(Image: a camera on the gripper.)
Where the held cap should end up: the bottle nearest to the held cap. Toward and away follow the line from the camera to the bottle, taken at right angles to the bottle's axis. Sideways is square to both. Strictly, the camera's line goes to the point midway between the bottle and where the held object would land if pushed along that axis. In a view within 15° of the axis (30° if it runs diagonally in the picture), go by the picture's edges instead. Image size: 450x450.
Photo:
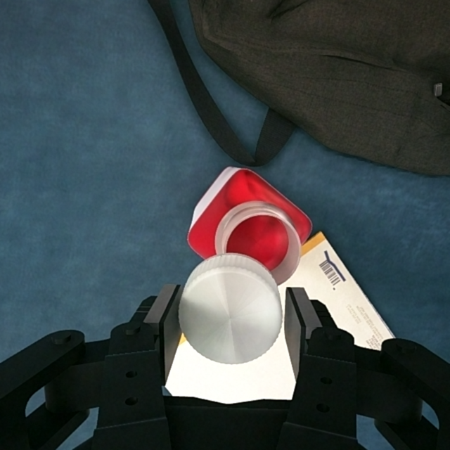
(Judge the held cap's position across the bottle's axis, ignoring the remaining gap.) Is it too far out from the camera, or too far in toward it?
Too far out from the camera, 12.7 mm.

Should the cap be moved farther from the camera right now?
No

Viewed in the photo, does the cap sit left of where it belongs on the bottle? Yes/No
Yes

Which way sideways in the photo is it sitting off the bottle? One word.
left

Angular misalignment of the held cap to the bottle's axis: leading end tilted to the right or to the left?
right

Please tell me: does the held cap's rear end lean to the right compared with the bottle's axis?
no
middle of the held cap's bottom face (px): (231, 299)
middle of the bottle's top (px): (262, 251)
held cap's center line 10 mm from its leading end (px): (231, 308)
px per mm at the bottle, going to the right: 2.3
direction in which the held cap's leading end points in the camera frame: [0.04, -0.20, 0.98]
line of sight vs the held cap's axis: 23°
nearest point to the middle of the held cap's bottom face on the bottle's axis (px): (265, 255)
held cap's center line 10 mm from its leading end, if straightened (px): (233, 307)
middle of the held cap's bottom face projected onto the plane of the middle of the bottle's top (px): (230, 294)
